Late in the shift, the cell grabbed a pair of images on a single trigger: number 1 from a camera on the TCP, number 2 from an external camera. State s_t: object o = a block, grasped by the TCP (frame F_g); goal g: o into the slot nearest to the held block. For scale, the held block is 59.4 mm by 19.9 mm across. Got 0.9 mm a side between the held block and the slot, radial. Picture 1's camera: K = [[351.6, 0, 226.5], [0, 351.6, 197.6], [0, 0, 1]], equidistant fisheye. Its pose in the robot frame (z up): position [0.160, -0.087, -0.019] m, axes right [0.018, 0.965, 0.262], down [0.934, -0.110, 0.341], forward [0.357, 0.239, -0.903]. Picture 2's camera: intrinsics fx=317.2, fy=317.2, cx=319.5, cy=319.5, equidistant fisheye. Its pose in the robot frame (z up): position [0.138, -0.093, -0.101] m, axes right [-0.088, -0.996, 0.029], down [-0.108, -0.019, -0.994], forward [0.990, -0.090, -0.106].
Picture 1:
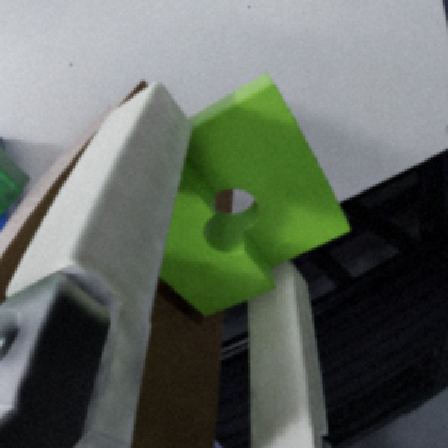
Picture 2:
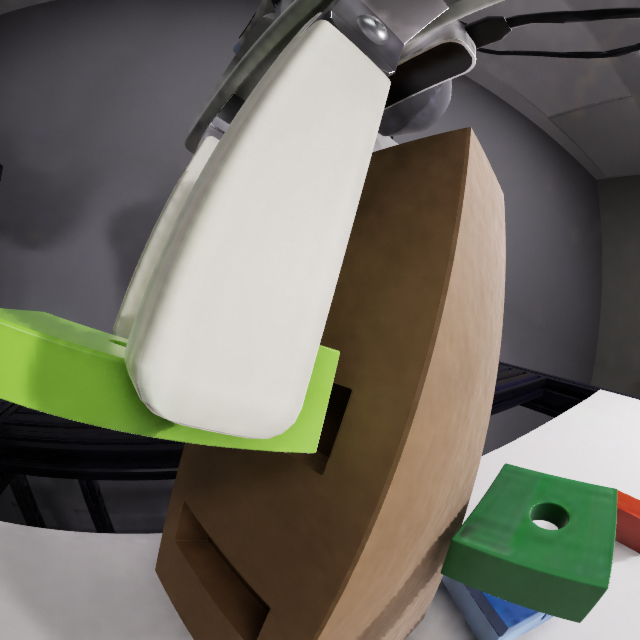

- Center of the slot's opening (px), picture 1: (153, 263)
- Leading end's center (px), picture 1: (156, 250)
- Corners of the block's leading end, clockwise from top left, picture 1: (104, 172), (205, 277), (205, 317), (87, 209)
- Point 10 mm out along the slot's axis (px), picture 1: (173, 253)
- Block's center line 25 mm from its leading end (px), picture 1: (218, 219)
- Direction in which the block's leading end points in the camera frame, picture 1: [-0.85, 0.44, 0.28]
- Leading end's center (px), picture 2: (255, 378)
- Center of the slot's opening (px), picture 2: (264, 398)
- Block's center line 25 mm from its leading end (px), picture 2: (163, 355)
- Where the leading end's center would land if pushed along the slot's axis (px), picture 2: (286, 387)
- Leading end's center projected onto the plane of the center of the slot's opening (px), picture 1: (135, 261)

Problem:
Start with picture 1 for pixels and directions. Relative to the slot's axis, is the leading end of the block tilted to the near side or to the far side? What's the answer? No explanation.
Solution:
Near side

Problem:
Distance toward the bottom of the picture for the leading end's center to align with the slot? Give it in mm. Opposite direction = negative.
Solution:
3.9

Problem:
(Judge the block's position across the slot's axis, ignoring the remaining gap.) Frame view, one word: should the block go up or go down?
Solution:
down

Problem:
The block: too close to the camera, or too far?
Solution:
Too close

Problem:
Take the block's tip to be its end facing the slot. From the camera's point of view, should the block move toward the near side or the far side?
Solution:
Toward the far side.

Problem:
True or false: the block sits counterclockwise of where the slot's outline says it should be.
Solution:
True.

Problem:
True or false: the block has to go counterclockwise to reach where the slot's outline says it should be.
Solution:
False.

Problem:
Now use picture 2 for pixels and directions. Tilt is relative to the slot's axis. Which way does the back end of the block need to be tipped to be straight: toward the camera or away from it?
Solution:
The back end needs to be tipped toward the camera.

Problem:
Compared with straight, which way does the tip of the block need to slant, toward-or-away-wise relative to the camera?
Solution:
Away from the camera
